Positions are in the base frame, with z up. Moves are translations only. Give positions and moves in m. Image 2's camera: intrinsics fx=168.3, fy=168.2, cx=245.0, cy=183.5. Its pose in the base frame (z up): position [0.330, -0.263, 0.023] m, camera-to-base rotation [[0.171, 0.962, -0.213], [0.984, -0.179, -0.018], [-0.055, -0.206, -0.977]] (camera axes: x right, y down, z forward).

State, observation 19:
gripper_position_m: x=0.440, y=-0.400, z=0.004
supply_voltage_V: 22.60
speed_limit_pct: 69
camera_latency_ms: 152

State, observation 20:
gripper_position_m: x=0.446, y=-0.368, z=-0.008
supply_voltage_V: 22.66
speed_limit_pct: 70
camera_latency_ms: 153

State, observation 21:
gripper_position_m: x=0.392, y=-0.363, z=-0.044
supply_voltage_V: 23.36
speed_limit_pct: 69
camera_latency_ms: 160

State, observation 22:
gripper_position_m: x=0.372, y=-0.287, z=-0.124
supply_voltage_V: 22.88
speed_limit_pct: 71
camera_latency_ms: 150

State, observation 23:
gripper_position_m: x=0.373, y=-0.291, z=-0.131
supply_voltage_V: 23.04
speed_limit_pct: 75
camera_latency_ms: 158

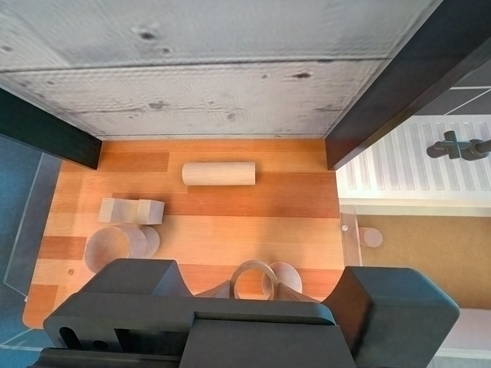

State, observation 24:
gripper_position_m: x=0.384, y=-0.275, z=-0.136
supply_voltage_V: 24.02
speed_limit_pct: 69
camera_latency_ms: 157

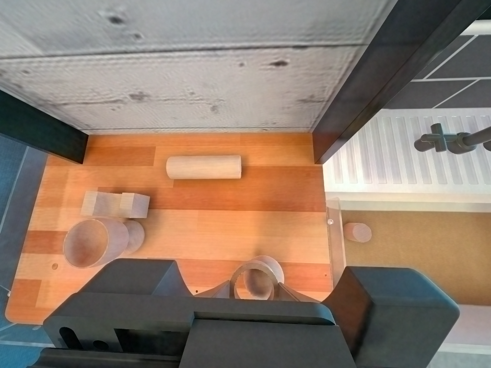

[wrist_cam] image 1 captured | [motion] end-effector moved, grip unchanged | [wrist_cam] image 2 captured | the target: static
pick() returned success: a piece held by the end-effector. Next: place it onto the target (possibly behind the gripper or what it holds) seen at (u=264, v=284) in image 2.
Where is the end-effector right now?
x=0.384, y=-0.275, z=-0.136
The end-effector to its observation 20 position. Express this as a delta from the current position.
x=0.062, y=-0.093, z=0.128
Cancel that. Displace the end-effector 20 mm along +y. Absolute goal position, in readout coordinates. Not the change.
x=0.384, y=-0.255, z=-0.136
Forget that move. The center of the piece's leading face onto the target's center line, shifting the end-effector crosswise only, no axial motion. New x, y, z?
x=0.386, y=-0.266, z=-0.136
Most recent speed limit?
69%
